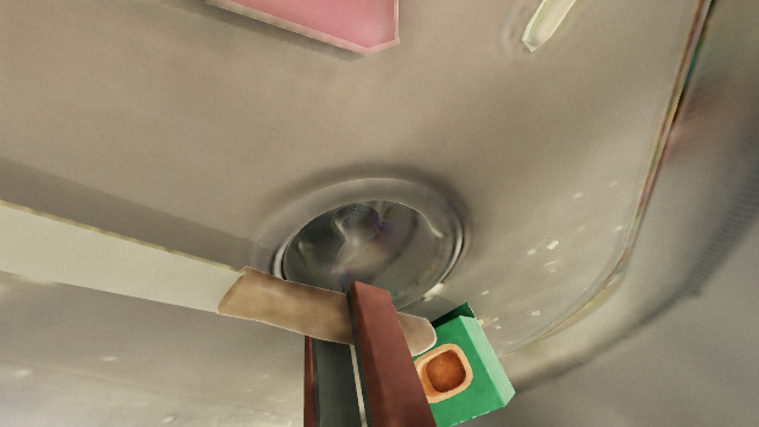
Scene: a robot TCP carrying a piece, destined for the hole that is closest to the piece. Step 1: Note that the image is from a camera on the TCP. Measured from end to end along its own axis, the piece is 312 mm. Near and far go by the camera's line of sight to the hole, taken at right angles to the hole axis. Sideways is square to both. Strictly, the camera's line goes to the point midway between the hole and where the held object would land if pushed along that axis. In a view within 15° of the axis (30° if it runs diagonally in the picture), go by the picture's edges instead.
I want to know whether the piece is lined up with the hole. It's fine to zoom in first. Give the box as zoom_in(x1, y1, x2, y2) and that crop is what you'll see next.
zoom_in(300, 227, 500, 427)
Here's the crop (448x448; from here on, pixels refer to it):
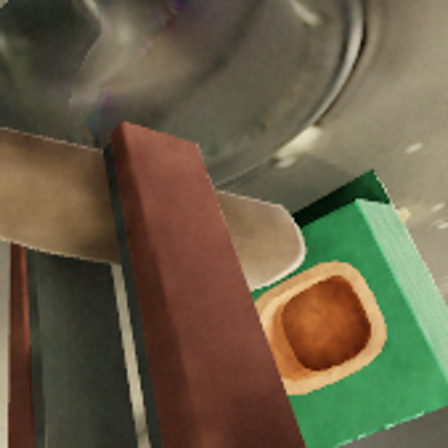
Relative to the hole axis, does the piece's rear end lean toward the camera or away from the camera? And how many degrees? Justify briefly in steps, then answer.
Leading end at [278, 254]
50 mm back along its center line: [127, 215]
If it were straight, that would be at [174, 259]
The difference has a component of 49.3 px away from the camera
At about 4.27 px/mm, that's 49.3 / 4.27 = 11.5 mm
Its rear end leans asin(11.5 / 50) = 13° that way, so its leading end points toward the camera
So: 13 degrees away
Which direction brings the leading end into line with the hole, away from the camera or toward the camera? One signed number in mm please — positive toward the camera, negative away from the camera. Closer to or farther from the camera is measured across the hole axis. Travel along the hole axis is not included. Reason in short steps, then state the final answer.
Leading end at [278, 254], hole at [312, 326]
Gap along the axis ≈ 7.9 mm
Pushed straight in, it lands at [289, 254]
Its miss has a component of 6.4 px away from the camera
Scale that way ≈ 3.65 px/mm
Offset = 6.4 / 3.65 = 1.8 mm
So: +1.8
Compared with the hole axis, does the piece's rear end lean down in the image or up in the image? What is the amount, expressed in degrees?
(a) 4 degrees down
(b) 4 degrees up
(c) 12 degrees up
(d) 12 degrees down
c
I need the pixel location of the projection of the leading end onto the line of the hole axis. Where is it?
[301, 330]
